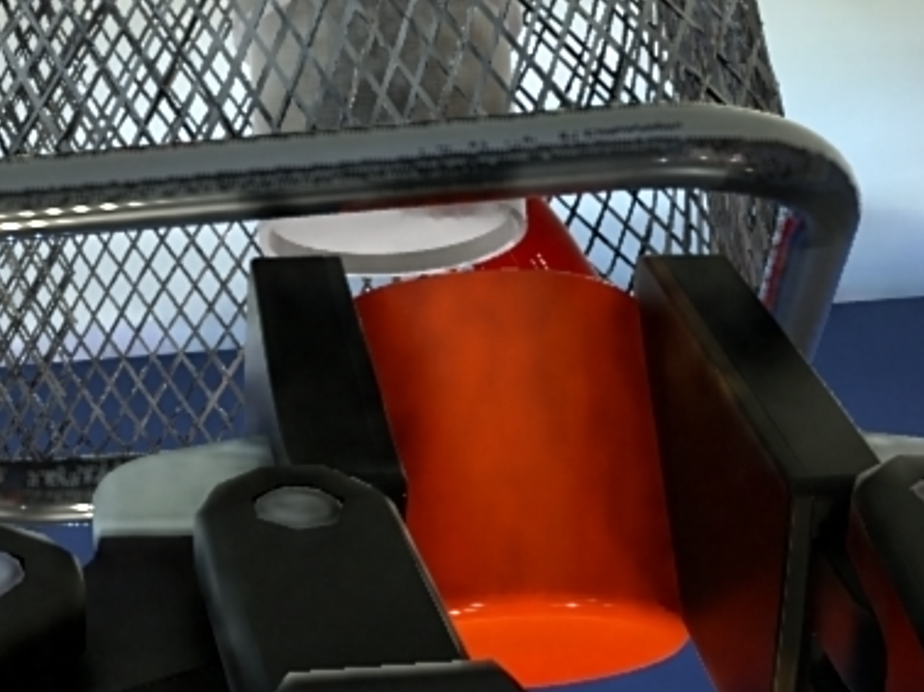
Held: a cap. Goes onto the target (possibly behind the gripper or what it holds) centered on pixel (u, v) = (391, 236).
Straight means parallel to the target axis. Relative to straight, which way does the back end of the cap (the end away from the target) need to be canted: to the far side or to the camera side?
Far side

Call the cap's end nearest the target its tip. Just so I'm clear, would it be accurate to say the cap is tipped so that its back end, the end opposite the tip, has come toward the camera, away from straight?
Yes

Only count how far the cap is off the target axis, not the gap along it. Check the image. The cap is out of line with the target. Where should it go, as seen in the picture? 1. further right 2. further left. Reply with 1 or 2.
2

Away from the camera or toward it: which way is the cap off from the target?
toward
